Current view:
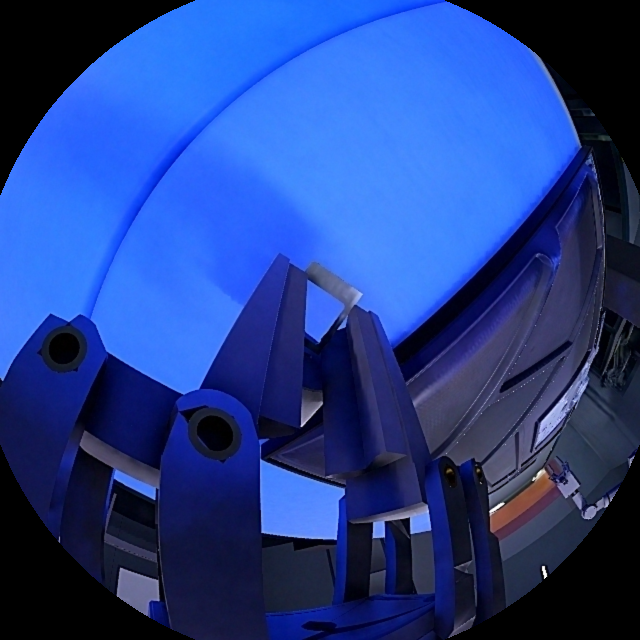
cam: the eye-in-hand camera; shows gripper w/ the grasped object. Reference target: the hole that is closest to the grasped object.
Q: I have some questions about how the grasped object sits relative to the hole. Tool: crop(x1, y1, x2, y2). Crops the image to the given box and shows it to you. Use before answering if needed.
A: crop(250, 270, 360, 380)
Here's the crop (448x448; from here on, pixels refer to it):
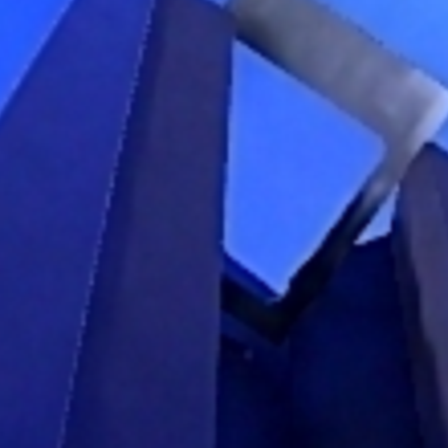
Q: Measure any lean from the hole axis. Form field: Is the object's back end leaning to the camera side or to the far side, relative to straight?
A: The back end leans 3° to the far side.
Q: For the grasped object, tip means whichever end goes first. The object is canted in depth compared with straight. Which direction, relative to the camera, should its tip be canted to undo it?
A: Away from the camera
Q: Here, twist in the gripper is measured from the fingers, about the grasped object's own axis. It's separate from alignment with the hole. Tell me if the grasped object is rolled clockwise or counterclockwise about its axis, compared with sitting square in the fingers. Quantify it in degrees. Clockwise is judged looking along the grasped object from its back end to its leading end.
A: Clockwise, 19 deg
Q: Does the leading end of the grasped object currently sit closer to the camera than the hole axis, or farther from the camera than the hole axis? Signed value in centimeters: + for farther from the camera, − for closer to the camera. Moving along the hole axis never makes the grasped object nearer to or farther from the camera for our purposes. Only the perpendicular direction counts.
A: 0.26
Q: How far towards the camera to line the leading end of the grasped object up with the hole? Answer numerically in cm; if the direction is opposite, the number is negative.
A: 0.26
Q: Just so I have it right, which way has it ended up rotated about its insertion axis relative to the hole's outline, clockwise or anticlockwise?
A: Clockwise
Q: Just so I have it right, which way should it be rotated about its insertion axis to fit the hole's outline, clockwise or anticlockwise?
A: Anticlockwise
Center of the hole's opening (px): (187,323)
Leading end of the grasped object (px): (223,307)
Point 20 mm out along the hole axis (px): (305,153)
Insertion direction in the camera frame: [-0.55, 0.78, 0.29]
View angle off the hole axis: 64 deg
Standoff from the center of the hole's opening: 0.23 cm
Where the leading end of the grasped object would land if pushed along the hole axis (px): (210,325)
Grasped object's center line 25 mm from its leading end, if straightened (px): (373,93)
